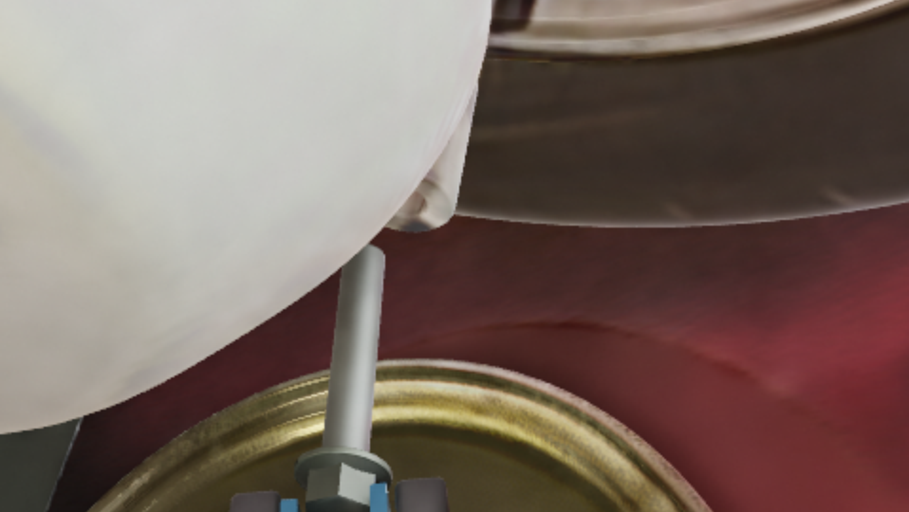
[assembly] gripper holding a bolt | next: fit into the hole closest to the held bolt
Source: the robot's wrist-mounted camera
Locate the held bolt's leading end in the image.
(364, 254)
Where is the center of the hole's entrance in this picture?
(403, 203)
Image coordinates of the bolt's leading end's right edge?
(385, 256)
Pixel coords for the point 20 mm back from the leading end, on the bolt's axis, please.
(352, 374)
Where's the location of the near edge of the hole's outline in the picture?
(406, 190)
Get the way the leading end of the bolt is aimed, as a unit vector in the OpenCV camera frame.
[0.08, -0.71, 0.70]
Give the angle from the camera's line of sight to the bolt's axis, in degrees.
52
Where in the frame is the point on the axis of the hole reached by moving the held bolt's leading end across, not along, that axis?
(390, 268)
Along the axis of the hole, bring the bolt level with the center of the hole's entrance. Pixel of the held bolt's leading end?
(378, 188)
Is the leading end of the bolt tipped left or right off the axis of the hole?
Left
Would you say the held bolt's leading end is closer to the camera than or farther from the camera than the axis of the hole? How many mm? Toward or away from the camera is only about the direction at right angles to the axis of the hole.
2 mm closer
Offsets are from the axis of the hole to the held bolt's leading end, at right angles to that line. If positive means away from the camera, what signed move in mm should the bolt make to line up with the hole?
+2 mm
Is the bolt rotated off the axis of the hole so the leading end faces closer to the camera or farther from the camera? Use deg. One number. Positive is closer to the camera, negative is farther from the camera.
-4
